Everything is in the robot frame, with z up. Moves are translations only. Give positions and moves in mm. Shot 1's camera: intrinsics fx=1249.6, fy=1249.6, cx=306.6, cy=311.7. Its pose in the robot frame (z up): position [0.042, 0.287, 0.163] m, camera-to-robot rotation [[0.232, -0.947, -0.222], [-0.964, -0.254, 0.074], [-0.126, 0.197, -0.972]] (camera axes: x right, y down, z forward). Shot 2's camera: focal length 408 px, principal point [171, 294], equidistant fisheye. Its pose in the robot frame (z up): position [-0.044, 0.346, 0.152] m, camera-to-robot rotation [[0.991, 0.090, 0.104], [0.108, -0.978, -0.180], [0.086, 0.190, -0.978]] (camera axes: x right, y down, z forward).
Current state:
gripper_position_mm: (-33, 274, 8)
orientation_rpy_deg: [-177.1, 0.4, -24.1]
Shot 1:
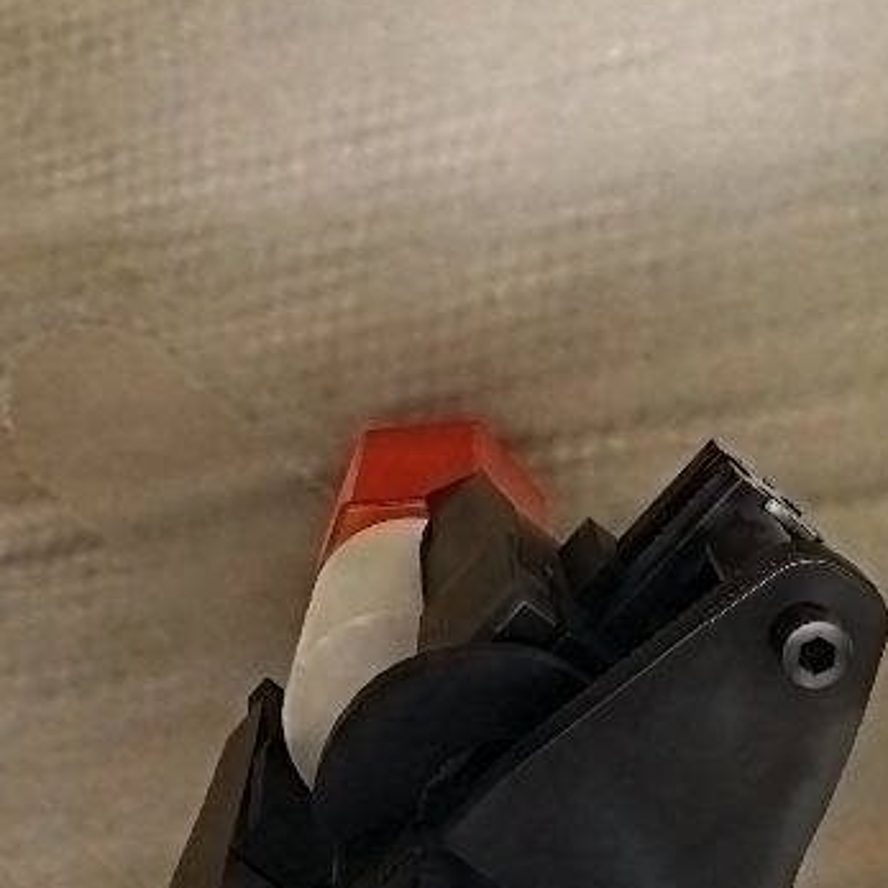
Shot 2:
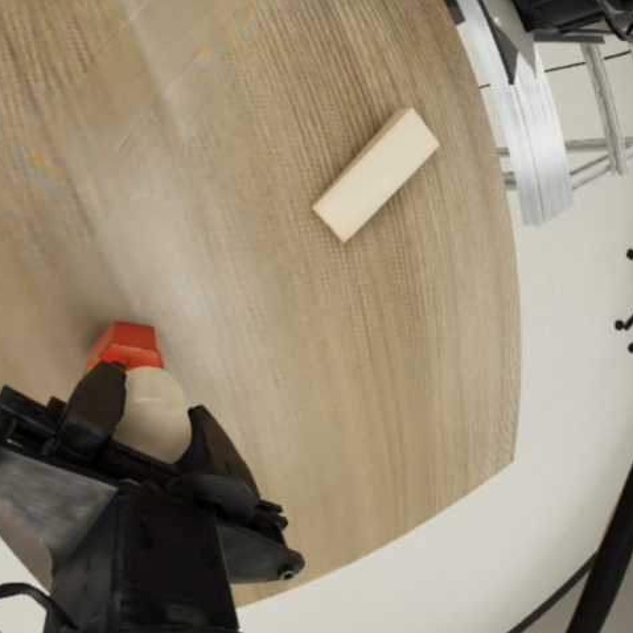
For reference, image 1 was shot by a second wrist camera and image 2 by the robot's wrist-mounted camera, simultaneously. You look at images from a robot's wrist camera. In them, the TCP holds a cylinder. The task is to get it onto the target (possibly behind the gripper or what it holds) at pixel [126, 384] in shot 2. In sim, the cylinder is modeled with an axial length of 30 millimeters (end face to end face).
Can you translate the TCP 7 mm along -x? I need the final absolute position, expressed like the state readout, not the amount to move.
(-40, 274, 8)
